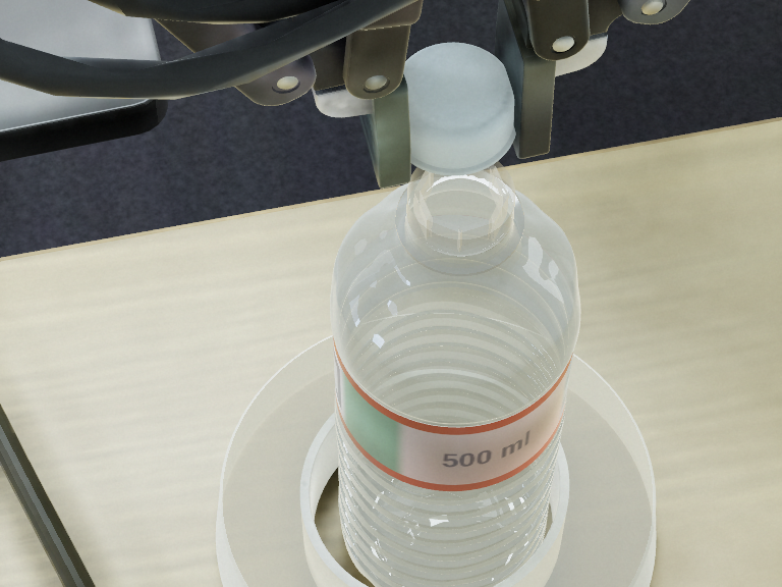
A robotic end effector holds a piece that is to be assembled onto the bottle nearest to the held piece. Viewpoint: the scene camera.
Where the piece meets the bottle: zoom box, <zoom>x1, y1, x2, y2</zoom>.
<zoom>340, 40, 620, 320</zoom>
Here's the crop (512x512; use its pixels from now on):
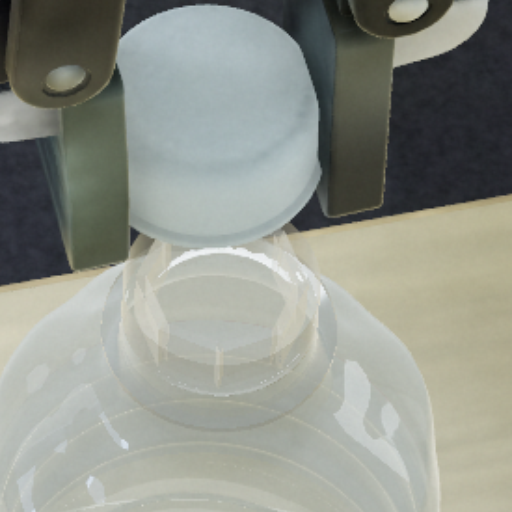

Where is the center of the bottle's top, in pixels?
(221, 279)

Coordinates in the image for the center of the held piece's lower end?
(205, 148)

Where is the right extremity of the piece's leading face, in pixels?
(325, 153)

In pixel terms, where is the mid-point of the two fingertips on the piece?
(204, 175)

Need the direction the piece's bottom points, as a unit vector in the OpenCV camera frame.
[0.01, 0.48, 0.88]

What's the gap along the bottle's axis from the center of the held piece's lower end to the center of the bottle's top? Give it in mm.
26 mm

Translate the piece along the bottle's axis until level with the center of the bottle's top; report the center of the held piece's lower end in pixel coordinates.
(200, 269)

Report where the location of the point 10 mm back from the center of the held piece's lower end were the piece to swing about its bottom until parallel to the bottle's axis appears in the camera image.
(208, 99)

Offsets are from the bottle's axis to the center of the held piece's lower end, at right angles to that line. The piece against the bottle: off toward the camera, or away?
away

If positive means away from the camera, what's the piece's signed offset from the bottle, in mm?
+1 mm

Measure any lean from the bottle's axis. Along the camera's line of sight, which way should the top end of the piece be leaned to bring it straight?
Away from the camera

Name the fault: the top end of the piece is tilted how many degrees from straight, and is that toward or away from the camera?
2 degrees toward the camera
